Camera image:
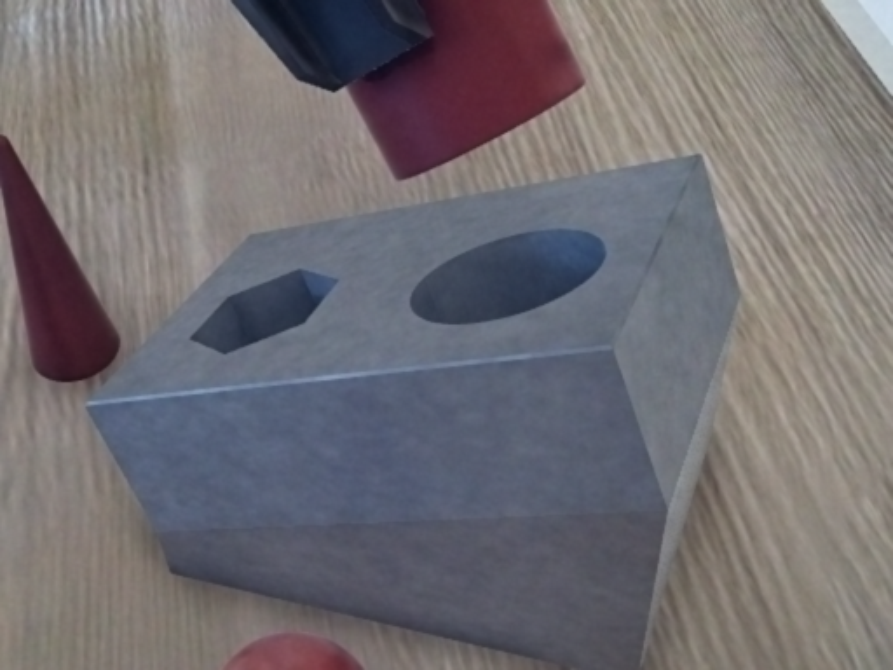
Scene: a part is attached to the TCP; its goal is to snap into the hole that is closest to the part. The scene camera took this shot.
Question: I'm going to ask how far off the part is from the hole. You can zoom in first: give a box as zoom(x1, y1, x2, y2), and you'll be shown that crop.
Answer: zoom(220, 0, 680, 460)
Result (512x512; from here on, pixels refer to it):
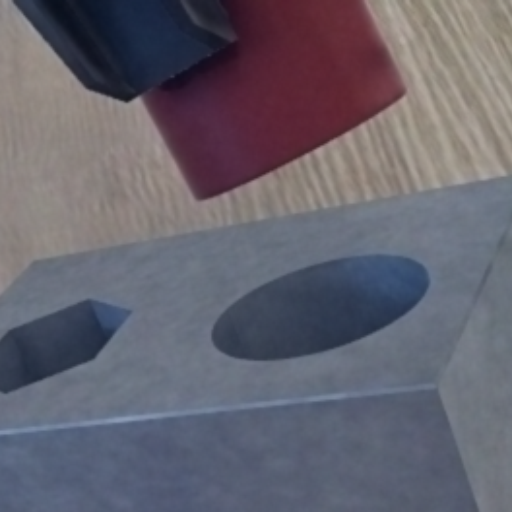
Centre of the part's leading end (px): x=301, y=148
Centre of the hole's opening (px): x=318, y=305
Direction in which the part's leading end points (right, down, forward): [0.47, 0.86, 0.22]
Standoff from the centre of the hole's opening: 0.0309 m
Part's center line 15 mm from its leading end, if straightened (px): x=271, y=66
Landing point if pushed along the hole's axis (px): x=357, y=304

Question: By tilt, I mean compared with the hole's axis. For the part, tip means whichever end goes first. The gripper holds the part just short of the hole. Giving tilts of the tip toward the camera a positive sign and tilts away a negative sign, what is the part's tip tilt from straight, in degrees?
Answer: +13°

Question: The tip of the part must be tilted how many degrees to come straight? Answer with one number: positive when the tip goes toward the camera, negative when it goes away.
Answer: -13°

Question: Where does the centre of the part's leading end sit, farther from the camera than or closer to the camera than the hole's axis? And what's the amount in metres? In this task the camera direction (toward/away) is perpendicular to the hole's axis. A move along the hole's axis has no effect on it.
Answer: 0.0056 m closer

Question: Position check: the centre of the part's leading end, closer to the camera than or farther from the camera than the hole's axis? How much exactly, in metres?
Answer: 0.0056 m closer

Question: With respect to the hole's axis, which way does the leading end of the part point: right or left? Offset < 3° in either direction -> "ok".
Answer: Right

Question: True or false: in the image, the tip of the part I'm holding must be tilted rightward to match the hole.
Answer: False
